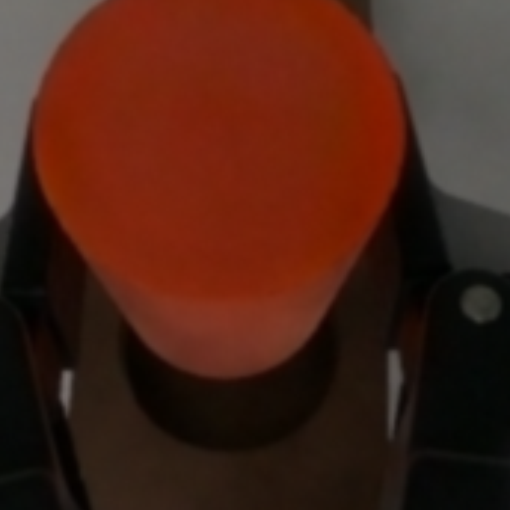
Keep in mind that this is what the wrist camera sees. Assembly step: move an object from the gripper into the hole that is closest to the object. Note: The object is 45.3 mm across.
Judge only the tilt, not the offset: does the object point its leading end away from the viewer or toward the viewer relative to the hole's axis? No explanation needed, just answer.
Away
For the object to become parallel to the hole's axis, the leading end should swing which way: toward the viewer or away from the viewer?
Toward
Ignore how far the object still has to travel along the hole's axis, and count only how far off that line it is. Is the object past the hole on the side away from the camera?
Yes
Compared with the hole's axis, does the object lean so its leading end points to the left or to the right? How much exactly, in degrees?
Left, 1°
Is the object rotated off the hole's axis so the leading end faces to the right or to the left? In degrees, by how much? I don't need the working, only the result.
Left, 1°
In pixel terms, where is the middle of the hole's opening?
(229, 341)
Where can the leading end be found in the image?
(224, 273)
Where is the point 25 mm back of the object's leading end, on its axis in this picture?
(223, 241)
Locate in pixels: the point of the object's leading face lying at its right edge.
(329, 262)
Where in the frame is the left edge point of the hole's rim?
(118, 351)
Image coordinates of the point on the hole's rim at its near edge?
(240, 451)
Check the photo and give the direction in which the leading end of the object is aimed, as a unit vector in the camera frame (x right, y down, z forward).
[-0.01, 0.45, 0.89]
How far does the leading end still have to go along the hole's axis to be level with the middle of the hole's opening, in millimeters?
Hard to tell when looking along the axis: about 0 to 8 mm. A look from the side would help.
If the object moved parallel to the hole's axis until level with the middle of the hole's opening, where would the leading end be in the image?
(225, 277)
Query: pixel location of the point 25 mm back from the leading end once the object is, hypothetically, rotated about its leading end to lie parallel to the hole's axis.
(220, 233)
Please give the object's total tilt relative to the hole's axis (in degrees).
4°
